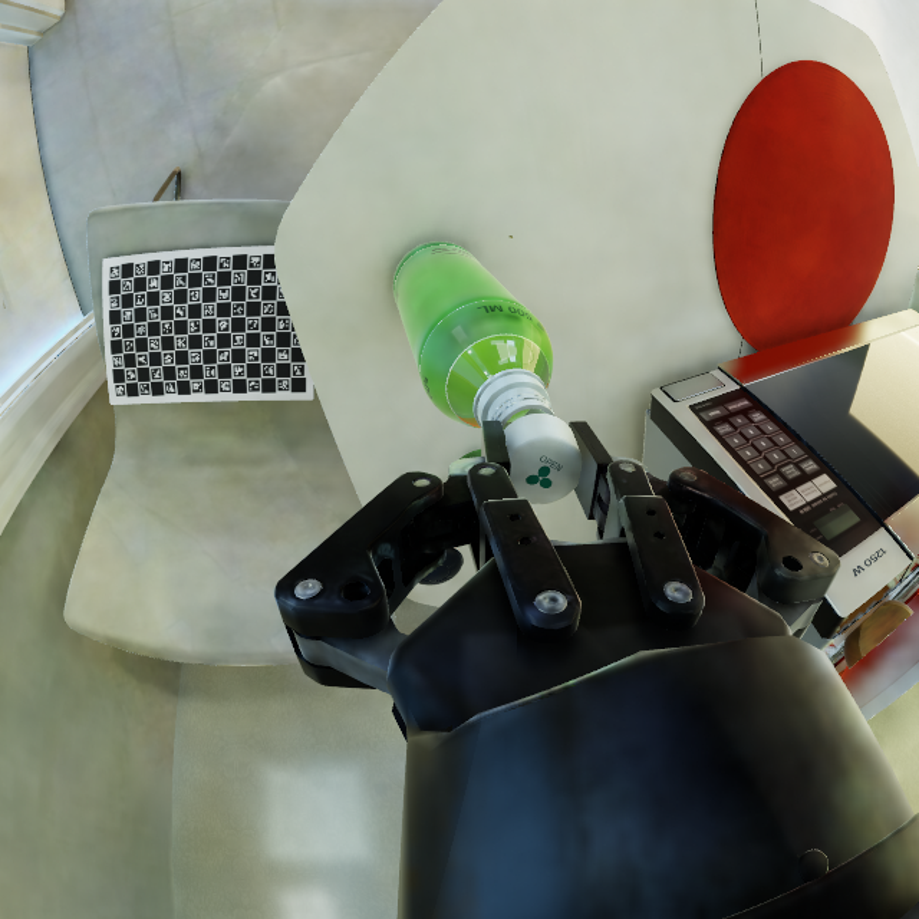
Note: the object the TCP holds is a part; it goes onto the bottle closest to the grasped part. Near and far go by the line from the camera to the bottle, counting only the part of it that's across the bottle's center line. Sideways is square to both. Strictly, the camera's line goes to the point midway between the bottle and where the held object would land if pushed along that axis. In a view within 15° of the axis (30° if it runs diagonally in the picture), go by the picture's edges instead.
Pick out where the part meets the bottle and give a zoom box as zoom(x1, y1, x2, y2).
zoom(470, 370, 620, 520)
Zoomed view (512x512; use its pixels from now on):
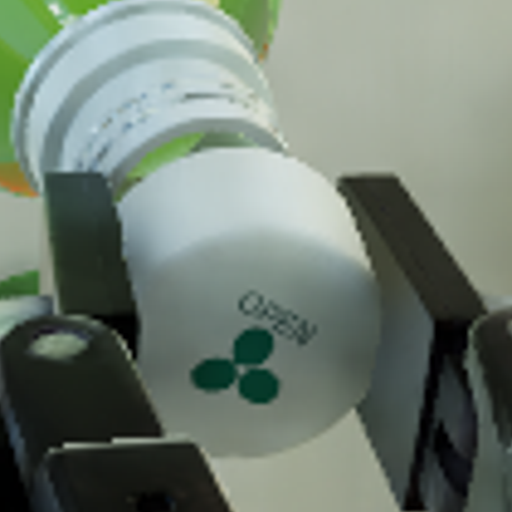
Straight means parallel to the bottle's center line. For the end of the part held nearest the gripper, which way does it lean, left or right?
left
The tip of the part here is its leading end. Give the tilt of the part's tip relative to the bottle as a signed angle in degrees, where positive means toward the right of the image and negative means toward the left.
+8°
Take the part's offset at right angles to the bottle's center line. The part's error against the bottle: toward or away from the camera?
Away
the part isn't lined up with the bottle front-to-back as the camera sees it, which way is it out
back, away from the camera
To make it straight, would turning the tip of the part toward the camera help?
Yes
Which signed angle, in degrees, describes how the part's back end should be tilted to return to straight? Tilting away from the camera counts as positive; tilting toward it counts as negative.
+11°
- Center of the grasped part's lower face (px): (225, 262)
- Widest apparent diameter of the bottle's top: 220 px
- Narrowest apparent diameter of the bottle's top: 167 px
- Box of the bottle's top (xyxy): [93, 116, 298, 297]
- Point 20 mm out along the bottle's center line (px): (259, 321)
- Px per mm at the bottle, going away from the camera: 6.7
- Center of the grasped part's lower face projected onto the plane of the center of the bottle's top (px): (207, 230)
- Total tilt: 14°
